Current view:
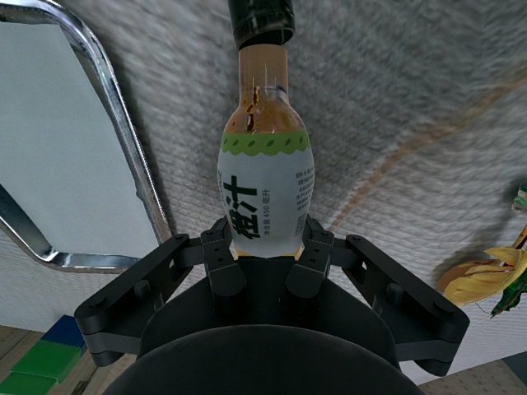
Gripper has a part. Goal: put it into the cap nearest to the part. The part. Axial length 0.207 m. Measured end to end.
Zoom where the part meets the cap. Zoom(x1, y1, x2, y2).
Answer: zoom(140, 20, 350, 230)
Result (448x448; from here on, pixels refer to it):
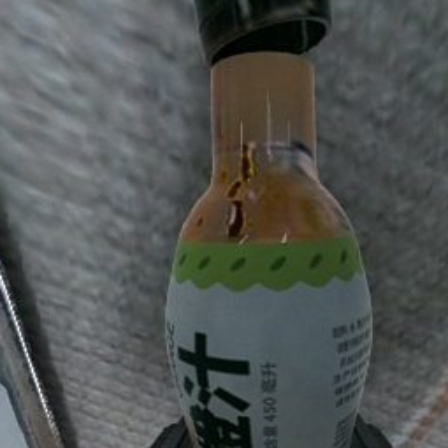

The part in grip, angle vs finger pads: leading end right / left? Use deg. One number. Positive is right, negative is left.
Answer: -1

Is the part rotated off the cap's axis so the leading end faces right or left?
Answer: right

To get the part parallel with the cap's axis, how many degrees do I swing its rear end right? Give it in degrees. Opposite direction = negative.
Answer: 10

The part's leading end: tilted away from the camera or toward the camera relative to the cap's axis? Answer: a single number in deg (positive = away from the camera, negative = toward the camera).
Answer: 2

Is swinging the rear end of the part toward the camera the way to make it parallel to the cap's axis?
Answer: no
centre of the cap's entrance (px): (267, 49)
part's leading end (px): (261, 71)
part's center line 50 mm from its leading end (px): (267, 273)
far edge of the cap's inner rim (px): (269, 66)
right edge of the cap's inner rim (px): (326, 31)
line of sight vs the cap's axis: 76 degrees
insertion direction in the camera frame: [-0.21, -0.85, -0.48]
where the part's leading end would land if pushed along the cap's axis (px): (259, 54)
